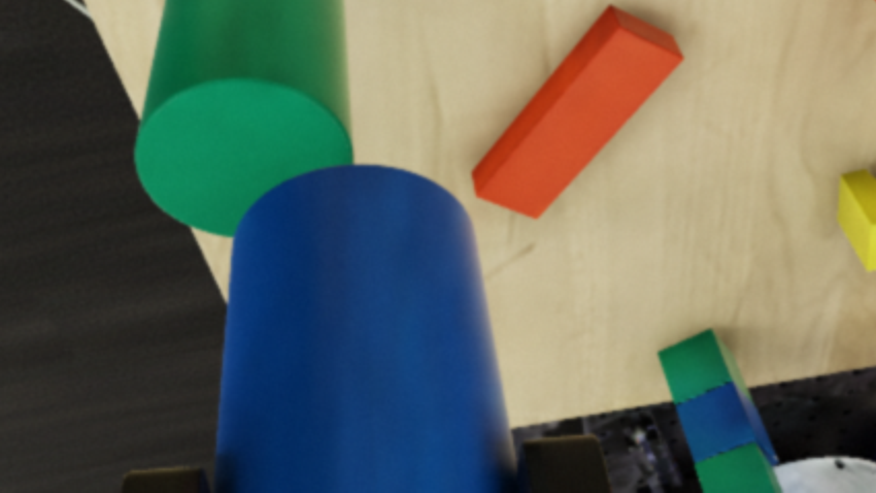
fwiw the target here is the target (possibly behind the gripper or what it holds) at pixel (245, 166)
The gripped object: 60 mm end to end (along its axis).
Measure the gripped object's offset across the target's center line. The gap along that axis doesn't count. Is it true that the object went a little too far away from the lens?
No

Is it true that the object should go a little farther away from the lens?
Yes

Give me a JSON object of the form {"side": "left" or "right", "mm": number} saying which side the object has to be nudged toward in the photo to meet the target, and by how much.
{"side": "left", "mm": 13.9}
